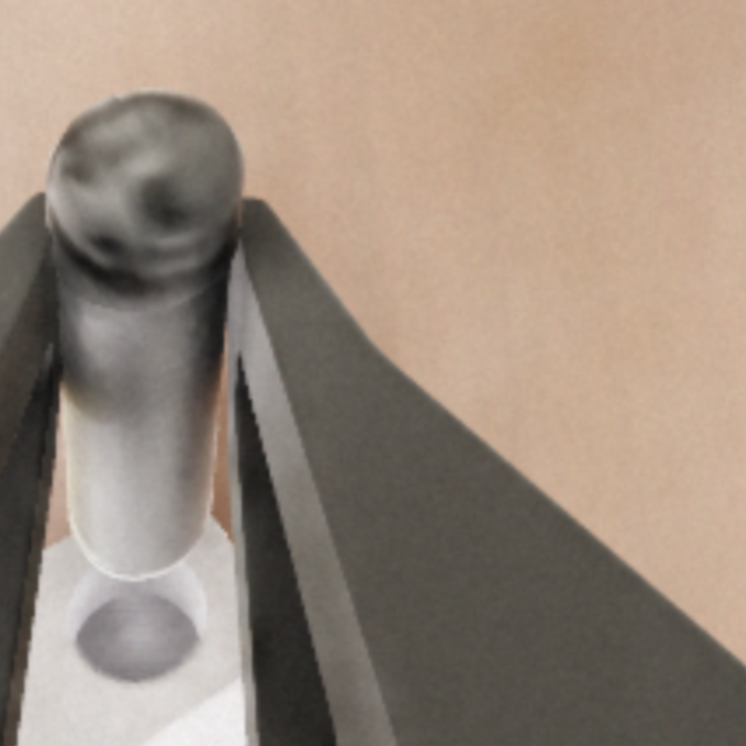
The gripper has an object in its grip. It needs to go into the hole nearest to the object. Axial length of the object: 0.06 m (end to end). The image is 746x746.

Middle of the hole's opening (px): [137, 611]
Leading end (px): [137, 525]
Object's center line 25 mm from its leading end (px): [138, 392]
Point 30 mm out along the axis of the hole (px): [140, 467]
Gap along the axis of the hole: 18 mm
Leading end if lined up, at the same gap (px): [139, 529]
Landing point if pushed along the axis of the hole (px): [135, 607]
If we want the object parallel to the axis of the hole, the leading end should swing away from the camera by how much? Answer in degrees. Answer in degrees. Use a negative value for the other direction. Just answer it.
-1
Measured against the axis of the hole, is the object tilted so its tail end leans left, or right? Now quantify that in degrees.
1 degree left
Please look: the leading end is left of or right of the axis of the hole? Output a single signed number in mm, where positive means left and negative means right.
0
